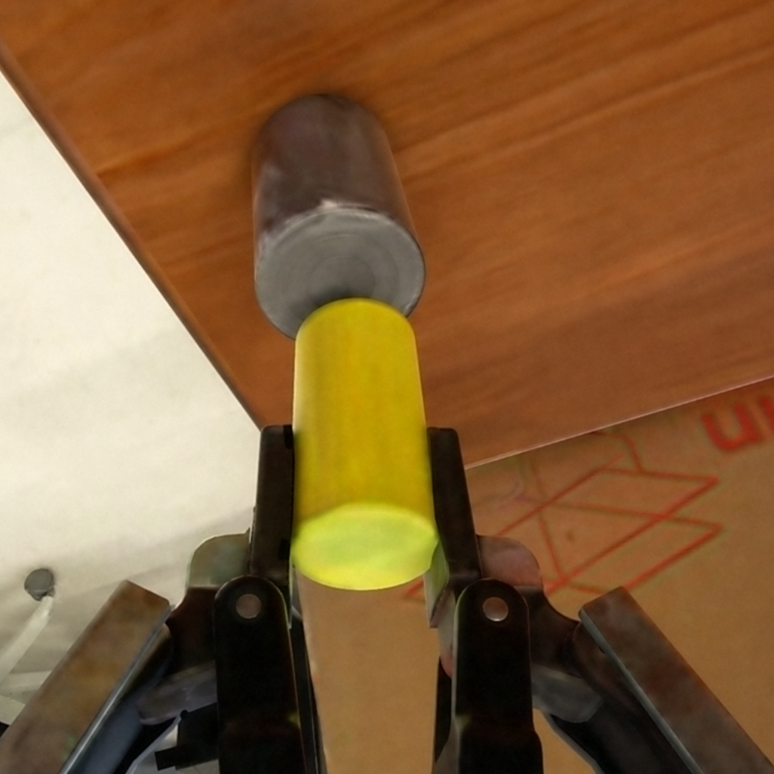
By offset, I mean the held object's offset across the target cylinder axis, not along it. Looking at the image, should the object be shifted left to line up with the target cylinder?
Yes
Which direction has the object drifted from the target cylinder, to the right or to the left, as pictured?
It has drifted to the right.
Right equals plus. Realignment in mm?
-1 mm
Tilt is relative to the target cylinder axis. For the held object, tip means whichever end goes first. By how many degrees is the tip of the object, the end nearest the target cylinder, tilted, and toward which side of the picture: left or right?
5° to the right
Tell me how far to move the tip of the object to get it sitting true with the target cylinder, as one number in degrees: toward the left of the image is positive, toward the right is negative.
5°
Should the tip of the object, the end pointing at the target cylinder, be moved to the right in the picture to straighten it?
No
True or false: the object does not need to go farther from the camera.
True
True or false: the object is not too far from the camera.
False
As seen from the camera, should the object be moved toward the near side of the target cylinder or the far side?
near
